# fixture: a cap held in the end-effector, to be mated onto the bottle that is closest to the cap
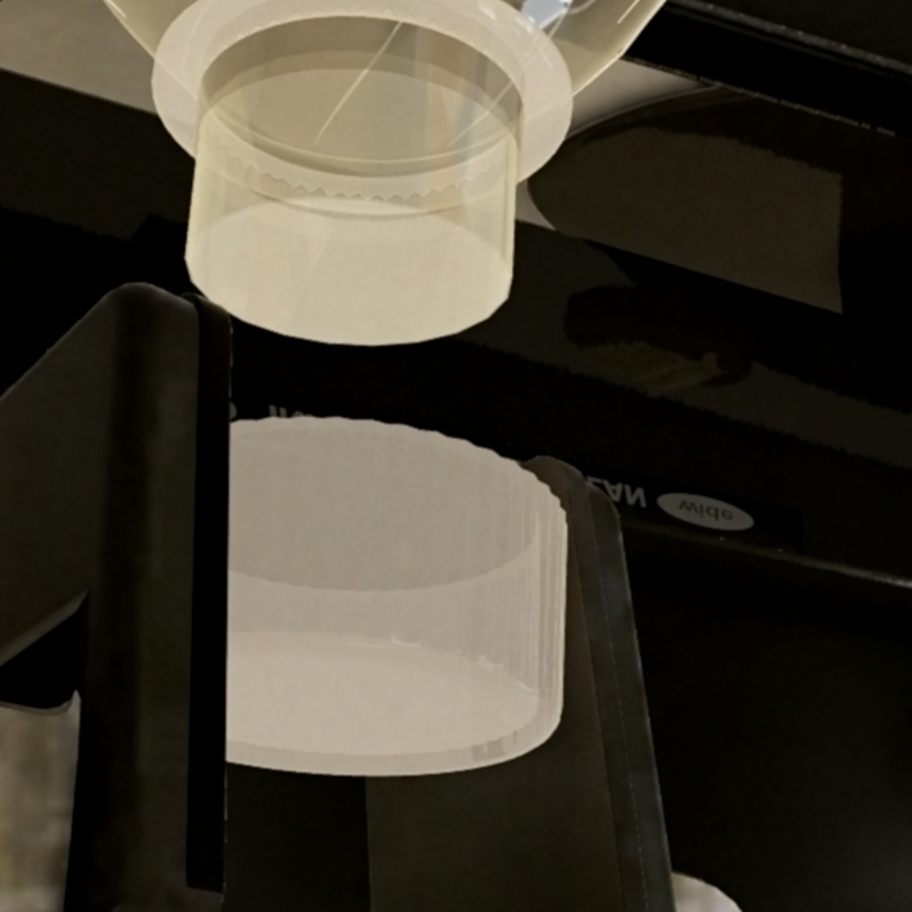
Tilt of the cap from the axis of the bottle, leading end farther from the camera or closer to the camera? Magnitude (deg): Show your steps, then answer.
If it were straight, the cap would be seen about 73° from end-on
It's seen about 67° from end-on
Its back end leans 73 - 67 = 6° closer to the camera, so its leading end points farther from the camera
Answer: 6° farther

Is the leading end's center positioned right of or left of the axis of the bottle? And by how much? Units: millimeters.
0.6 mm right

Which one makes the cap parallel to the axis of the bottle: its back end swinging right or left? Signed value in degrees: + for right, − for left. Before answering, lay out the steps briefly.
Leading end at (338, 520)
10 mm back along its center line: (328, 668)
If it were straight, that would be at (327, 672)
The difference has a component of 0.0 px right
At about 16.06 px/mm, that's 0.0 / 16.06 = 0.0 mm
Its back end leans asin(0.0 / 10) = 0° that way
Answer: 0

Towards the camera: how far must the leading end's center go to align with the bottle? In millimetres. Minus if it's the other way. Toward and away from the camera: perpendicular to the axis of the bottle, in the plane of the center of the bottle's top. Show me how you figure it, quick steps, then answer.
Leading end at (338, 520), bottle at (348, 279)
Gap along the axis ≈ 20.8 mm
Pushed straight on, it lands at (360, 231)
Its miss has a component of 48.7 px closer to the camera
Scale that way ≈ 6.5 px/mm
Offset = 48.7 / 6.5 = 7.5 mm
Answer: -7.5

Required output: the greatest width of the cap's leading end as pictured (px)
454

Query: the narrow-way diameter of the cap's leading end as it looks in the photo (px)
183

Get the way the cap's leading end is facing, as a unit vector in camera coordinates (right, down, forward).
[0.07, -0.91, 0.40]

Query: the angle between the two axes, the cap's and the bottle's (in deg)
7
